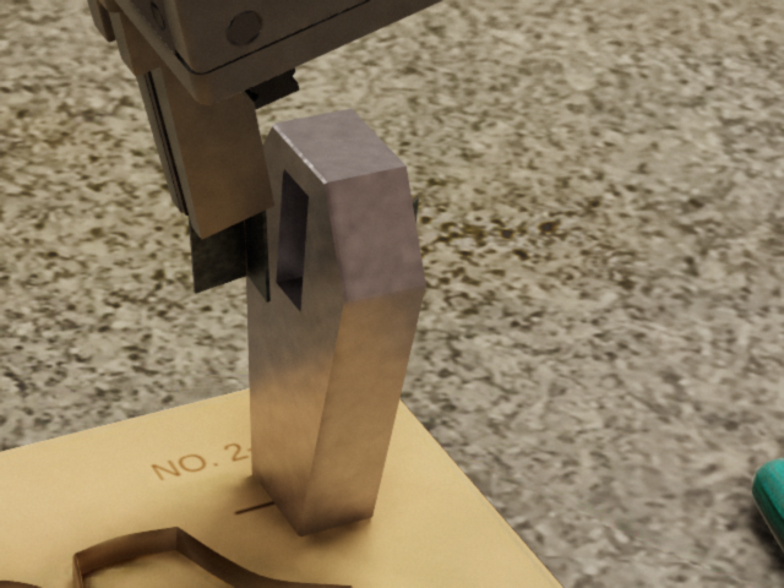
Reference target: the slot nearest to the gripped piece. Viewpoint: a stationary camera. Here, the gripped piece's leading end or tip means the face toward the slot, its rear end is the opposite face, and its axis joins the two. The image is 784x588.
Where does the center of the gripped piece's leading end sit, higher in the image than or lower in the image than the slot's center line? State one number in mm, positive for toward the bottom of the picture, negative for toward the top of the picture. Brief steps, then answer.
Leading end at [257, 238], slot at [292, 240]
Gap along the axis ≈ 7.5 mm
Pushed straight in, it lands at [293, 231]
Its miss has a component of 8.9 px toward the top of the picture
Scale that way ≈ 5.22 px/mm
Offset = 8.9 / 5.22 = 1.7 mm
So: -1.7
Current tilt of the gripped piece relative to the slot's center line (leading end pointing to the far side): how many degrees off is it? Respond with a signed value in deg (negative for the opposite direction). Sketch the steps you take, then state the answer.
Leading end at [257, 238]
10 mm back along its center line: [209, 255]
If it were straight, that would be at [209, 249]
The difference has a component of 1.7 px to the far side
At about 1.92 px/mm, that's 1.7 / 1.92 = 0.9 mm
Its rear end leans asin(0.9 / 10) = 5° that way, so its leading end points to the near side
So: -5
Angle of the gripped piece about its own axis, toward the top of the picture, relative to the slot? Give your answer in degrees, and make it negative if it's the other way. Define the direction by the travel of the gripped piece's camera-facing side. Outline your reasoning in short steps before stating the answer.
Across its leading end, its midline runs from [255, 189] to [260, 286]
Matched to the slot, that would run from [252, 185] to [262, 290]
So it's rolled about 6° toward the bottom of the picture
So: -6
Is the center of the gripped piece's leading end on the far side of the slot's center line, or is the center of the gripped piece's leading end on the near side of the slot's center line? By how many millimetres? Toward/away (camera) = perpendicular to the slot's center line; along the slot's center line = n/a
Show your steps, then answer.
Leading end at [257, 238], slot at [292, 240]
Gap along the axis ≈ 7.5 mm
Pushed straight in, it lands at [293, 231]
Its miss has a component of 3.0 px to the near side
Scale that way ≈ 2.05 px/mm
Offset = 3.0 / 2.05 = 1.5 mm
So: 1.5 mm to the near side
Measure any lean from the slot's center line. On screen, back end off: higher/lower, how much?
Lower, 6°
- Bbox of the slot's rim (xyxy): [276, 167, 308, 312]
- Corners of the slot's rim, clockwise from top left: [283, 167], [308, 196], [300, 312], [276, 282]
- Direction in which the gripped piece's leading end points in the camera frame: [0.89, -0.32, 0.34]
